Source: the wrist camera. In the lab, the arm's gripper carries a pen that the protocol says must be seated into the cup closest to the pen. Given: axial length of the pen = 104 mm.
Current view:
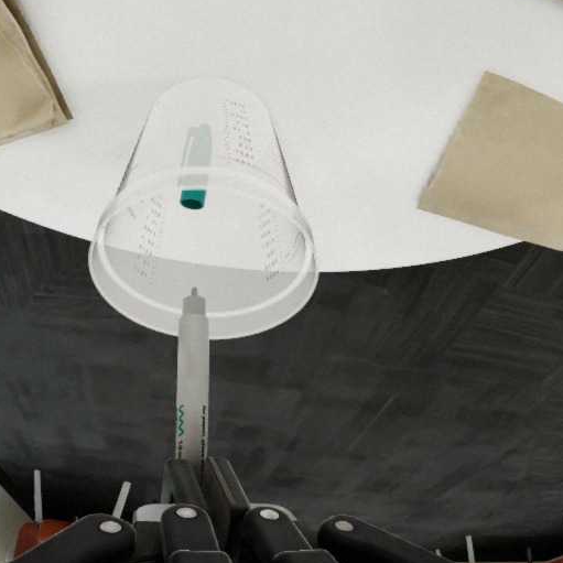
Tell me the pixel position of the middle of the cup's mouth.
[203, 275]
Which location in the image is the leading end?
[194, 287]
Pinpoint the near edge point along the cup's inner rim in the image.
[208, 190]
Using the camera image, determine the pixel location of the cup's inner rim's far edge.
[198, 337]
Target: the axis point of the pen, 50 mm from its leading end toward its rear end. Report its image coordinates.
[192, 406]
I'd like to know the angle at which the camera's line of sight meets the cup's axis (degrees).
49°
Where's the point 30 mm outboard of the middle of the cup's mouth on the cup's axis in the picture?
[199, 336]
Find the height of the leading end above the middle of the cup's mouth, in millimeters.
8.6 mm
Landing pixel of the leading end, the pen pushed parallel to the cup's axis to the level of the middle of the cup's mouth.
[195, 271]
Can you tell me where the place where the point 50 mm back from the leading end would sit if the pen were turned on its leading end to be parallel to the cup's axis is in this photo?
[186, 400]
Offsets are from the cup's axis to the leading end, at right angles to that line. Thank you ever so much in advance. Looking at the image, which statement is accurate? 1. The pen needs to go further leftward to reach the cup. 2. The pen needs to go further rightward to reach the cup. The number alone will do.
2
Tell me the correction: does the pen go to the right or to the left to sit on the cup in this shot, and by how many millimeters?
To the right, 3.2 millimeters
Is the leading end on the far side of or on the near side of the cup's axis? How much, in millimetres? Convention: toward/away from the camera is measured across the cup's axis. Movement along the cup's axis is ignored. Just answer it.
Near side, 2.5 mm
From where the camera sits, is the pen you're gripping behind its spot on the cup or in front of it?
In front
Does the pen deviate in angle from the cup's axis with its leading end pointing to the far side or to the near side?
Near side
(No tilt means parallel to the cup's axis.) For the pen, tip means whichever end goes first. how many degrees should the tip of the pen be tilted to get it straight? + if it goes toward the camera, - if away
-6°
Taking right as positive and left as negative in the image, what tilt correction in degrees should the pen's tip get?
3°
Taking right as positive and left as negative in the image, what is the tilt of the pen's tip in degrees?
-3°
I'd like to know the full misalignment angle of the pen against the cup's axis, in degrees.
7°
